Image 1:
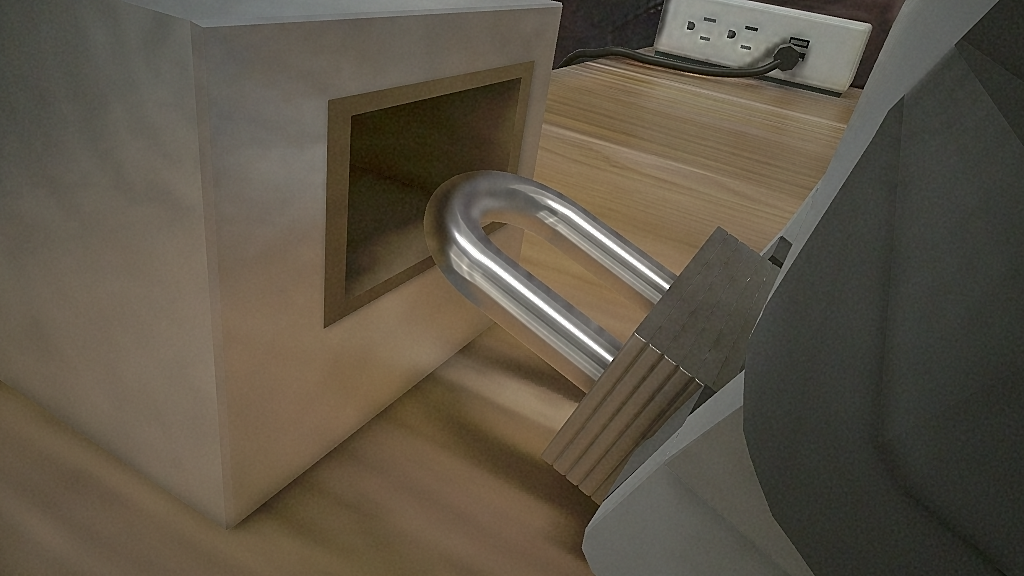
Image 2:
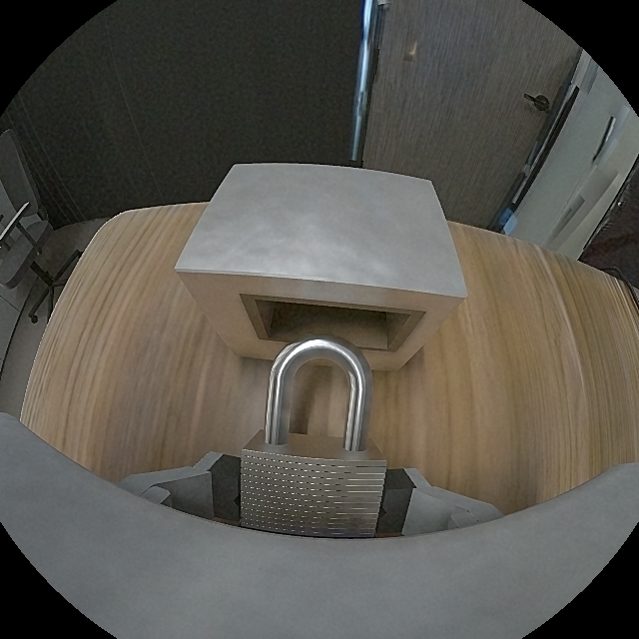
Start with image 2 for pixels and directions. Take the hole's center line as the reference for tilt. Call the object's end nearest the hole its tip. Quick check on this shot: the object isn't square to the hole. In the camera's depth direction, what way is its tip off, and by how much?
Toward the camera, 19°
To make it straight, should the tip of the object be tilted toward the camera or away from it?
The tip should be tilted 19° away from the camera.
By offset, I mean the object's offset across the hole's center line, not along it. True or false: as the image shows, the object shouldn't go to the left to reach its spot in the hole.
True
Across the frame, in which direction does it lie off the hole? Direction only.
left
